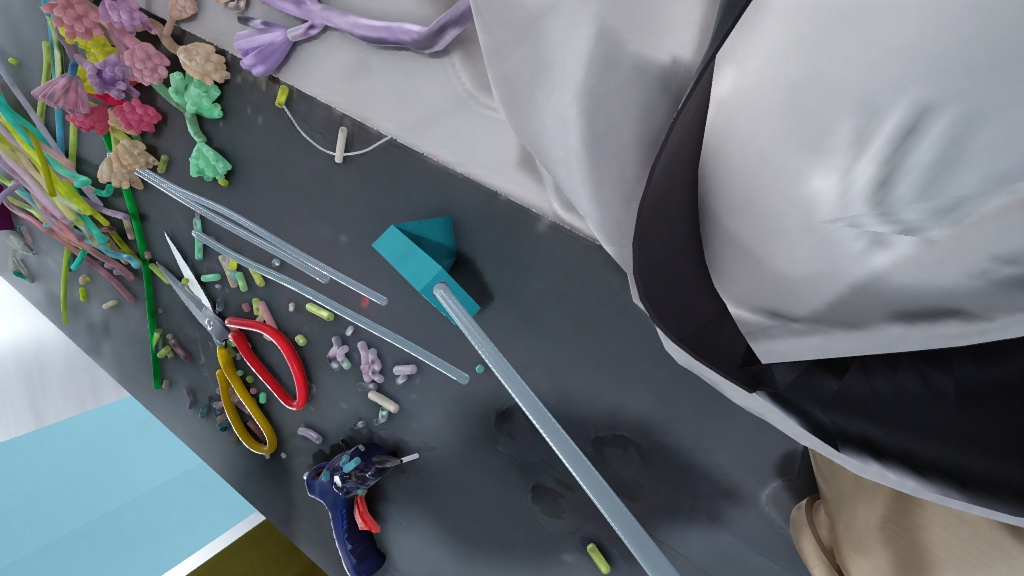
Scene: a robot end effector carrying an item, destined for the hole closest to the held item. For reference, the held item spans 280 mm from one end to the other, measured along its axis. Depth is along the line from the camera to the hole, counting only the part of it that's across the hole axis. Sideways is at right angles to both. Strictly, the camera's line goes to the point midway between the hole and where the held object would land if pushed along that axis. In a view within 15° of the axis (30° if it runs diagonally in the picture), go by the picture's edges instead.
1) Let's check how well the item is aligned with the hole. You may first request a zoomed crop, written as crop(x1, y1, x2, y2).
crop(400, 250, 500, 350)
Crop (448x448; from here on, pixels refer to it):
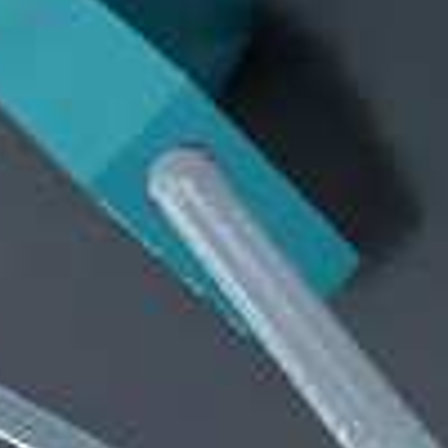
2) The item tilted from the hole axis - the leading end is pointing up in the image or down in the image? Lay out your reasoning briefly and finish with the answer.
Leading end at [169, 164]
30 mm back along its center line: [311, 343]
If it were straight, that would be at [328, 310]
The difference has a component of 35.7 px down in the image
At about 10.73 px/mm, that's 35.7 / 10.73 = 3.3 mm
Its back end leans asin(3.3 / 30) = 6° that way, so its leading end points up in the image
Answer: Up
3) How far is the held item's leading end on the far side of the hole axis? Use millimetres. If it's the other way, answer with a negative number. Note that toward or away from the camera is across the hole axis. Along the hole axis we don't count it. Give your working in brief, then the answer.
Leading end at [169, 164], hole at [182, 178]
Gap along the axis ≈ 0.7 mm
Pushed straight in, it lands at [166, 161]
Its miss has a component of 23.8 px towards the camera
Scale that way ≈ 7.17 px/mm
Offset = 23.8 / 7.17 = 3.3 mm
Answer: -3.3
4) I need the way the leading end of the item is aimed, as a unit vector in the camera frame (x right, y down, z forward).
[-0.55, -0.57, 0.62]
